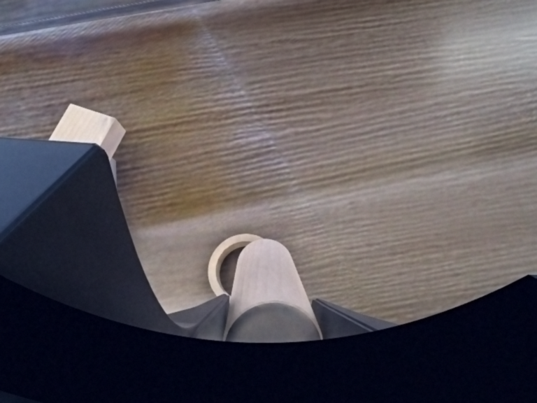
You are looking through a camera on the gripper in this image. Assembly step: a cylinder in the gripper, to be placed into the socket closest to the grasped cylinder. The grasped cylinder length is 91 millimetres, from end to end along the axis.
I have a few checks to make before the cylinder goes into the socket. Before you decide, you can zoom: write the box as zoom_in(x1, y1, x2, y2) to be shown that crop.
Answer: zoom_in(90, 120, 360, 390)
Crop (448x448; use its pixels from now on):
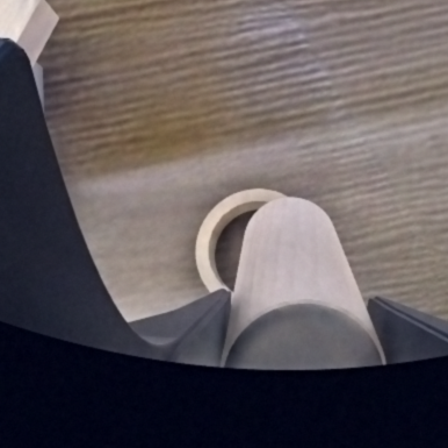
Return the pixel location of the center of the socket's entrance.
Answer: [256, 248]
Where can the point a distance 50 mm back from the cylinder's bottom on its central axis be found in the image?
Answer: [295, 298]
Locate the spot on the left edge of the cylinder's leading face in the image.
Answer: [243, 243]
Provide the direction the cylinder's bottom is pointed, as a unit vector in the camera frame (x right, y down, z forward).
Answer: [-0.03, -0.10, 0.99]
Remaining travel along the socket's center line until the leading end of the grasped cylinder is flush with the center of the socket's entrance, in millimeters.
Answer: Can't tell exactly when looking along the axis: roughly 0 to 18 mm. A side view would help.
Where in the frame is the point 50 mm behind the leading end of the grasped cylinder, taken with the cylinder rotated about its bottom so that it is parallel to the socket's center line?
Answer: [285, 214]
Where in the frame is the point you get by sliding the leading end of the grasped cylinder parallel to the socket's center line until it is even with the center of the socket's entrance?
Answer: [290, 246]
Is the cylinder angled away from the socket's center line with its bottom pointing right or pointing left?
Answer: Left
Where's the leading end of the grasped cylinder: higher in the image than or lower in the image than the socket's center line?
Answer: Higher
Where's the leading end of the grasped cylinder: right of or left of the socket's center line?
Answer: Right
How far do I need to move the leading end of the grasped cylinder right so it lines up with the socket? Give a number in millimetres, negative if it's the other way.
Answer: -12
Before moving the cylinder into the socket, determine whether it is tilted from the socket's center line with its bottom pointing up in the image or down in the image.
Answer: Up
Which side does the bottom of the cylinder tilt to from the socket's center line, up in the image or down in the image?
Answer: Up
